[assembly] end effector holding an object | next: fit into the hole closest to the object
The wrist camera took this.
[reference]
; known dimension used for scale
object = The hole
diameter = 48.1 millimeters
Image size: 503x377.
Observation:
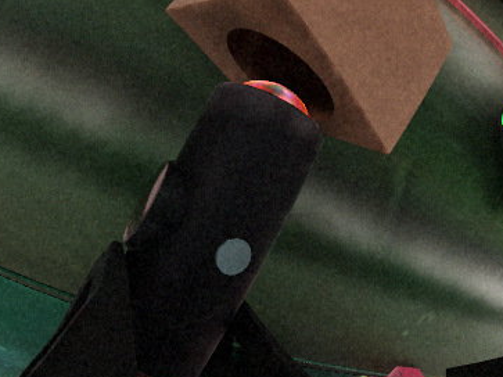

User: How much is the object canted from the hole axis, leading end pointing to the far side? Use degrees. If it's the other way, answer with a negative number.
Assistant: 1
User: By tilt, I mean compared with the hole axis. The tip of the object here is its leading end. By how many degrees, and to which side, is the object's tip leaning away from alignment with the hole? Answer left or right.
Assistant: 12 degrees, left
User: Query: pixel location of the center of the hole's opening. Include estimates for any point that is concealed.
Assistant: [278, 76]
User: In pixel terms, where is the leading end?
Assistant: [281, 89]
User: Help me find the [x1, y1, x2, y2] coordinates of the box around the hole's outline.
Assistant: [226, 28, 334, 120]
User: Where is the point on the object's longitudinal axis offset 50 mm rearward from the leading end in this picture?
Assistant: [219, 212]
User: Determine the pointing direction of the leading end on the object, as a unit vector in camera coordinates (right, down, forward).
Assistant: [0.47, -0.88, 0.10]
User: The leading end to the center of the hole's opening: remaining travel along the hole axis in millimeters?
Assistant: 2.2 mm
